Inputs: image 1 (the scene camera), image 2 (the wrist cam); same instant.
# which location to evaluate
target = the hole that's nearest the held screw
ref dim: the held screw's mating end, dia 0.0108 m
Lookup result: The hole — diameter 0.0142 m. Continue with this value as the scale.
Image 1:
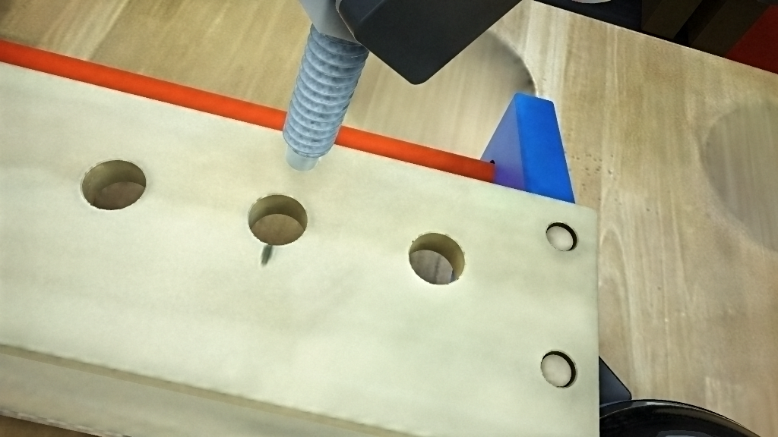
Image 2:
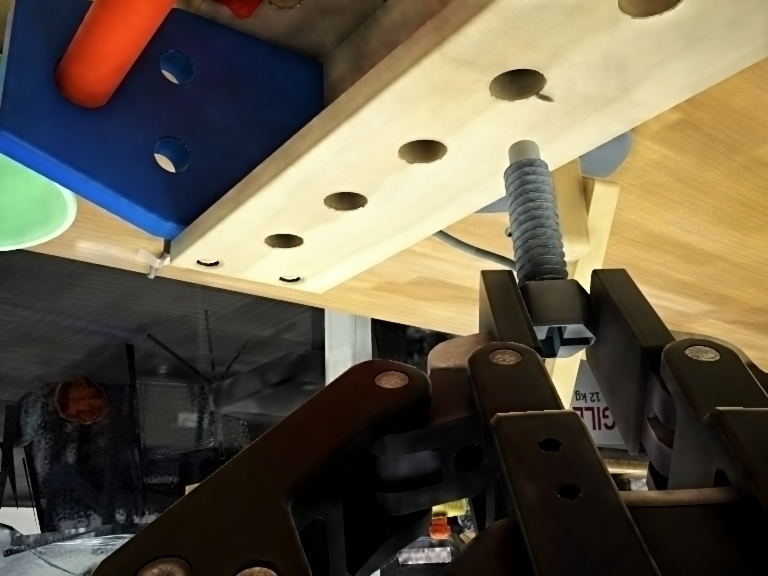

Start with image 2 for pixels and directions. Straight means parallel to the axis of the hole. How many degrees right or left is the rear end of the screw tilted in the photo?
2.0° right.

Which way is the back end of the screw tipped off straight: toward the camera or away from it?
The back end is tipped toward the camera.

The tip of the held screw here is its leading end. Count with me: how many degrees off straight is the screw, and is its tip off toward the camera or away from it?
9.5 degrees, away from the camera.

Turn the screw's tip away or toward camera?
toward

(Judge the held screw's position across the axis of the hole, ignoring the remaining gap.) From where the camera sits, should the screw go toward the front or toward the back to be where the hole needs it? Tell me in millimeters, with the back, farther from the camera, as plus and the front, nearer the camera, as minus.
+5.7 mm

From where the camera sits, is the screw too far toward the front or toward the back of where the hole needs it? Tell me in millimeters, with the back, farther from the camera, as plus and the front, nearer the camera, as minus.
-5.7 mm
